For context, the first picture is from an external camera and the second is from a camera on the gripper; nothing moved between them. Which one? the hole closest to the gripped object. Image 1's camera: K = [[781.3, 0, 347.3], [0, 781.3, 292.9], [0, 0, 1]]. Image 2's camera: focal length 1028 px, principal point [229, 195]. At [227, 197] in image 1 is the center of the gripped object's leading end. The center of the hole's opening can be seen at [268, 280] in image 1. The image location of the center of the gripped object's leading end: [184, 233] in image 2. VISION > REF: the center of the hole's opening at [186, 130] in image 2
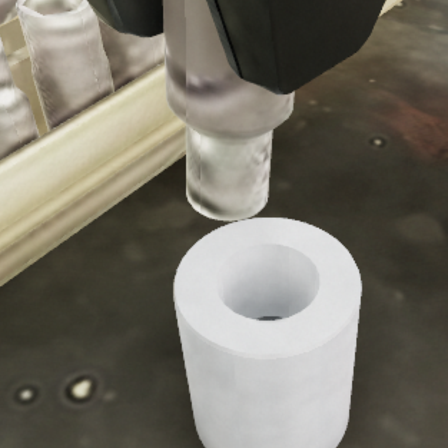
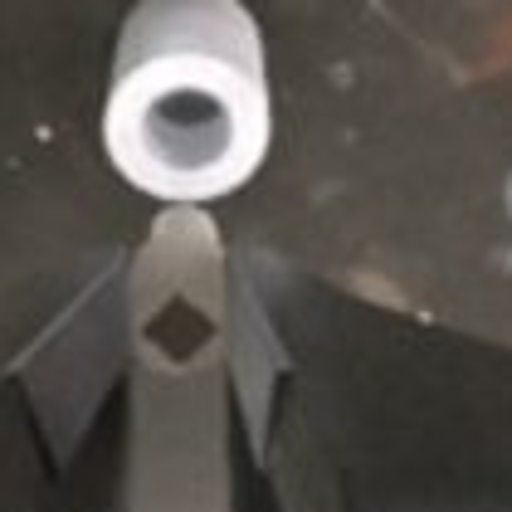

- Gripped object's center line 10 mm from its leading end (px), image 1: [230, 113]
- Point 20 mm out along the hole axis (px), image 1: [264, 155]
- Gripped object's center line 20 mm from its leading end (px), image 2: [180, 307]
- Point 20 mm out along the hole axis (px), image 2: [183, 200]
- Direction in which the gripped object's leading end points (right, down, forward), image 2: [-0.02, -0.39, 0.92]
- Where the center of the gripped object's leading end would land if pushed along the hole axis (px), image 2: [186, 167]
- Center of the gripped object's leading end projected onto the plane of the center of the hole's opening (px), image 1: [236, 308]
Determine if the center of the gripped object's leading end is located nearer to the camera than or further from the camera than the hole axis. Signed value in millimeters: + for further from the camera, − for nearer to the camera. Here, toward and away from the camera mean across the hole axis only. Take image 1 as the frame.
-4
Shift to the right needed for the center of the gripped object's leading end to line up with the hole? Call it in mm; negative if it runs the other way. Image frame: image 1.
4
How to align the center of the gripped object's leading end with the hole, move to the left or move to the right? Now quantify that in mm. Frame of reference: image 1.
Right, 4 mm
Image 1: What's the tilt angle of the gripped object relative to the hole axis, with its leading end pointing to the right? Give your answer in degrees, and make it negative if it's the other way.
-5
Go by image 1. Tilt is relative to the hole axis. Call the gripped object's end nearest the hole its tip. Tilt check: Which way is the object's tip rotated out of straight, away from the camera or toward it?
The tip is rotated 5° toward the camera.
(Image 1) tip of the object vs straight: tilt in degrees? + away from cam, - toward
-5°
